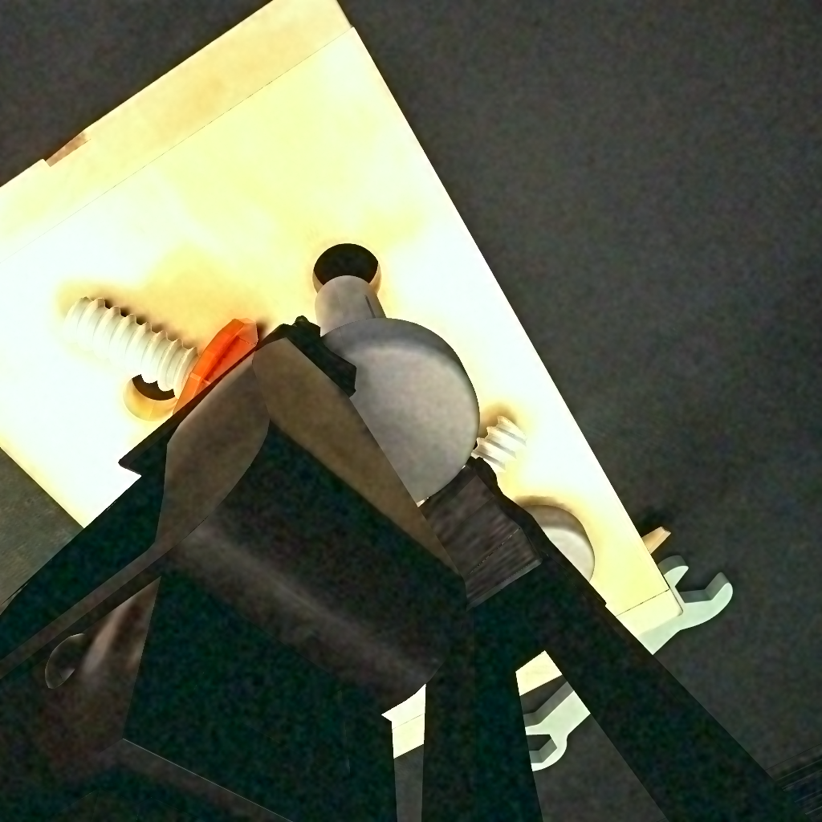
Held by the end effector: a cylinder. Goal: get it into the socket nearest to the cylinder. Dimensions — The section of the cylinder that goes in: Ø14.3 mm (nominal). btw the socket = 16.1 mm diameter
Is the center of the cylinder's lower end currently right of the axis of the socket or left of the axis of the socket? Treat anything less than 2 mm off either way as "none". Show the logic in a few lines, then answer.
Leading end at (346, 305), socket at (347, 277)
Gap along the axis ≈ 13.2 mm
Pushed straight in, it lands at (343, 285)
Its miss has a component of 4.6 px left
Scale that way ≈ 4.28 px/mm
Offset = 4.6 / 4.28 = 1.1 mm
Answer: none
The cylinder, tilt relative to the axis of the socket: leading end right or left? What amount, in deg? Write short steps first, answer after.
Leading end at (346, 305)
50 mm back along its center line: (380, 419)
If it were straight, that would be at (359, 412)
The difference has a component of 20.1 px right
At about 6.02 px/mm, that's 20.1 / 6.02 = 3.3 mm
Its rear end leans asin(3.3 / 50) = 4° that way, so its leading end points left
Answer: 4° left
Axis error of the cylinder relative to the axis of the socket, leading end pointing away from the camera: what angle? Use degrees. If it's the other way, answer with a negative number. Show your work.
If it were straight, the cylinder would be seen about 21° from end-on
It's seen about 23° from end-on
Its rear end leans 23 - 21 = 2° away from the camera, so its leading end points towards the camera
Answer: -2
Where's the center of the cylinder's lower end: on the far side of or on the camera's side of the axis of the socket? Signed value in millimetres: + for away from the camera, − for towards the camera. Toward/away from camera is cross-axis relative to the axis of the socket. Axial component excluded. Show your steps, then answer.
Leading end at (346, 305), socket at (347, 277)
Gap along the axis ≈ 13.2 mm
Pushed straight in, it lands at (343, 285)
Its miss has a component of 7.4 px away from the camera
Scale that way ≈ 4.1 px/mm
Offset = 7.4 / 4.1 = 1.8 mm
Answer: 1.8
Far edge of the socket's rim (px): (351, 310)
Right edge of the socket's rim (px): (382, 273)
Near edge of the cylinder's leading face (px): (342, 275)
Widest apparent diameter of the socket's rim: 69 px
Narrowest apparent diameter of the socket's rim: 66 px
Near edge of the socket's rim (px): (343, 243)
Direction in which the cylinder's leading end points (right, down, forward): [-0.18, -0.49, 0.85]
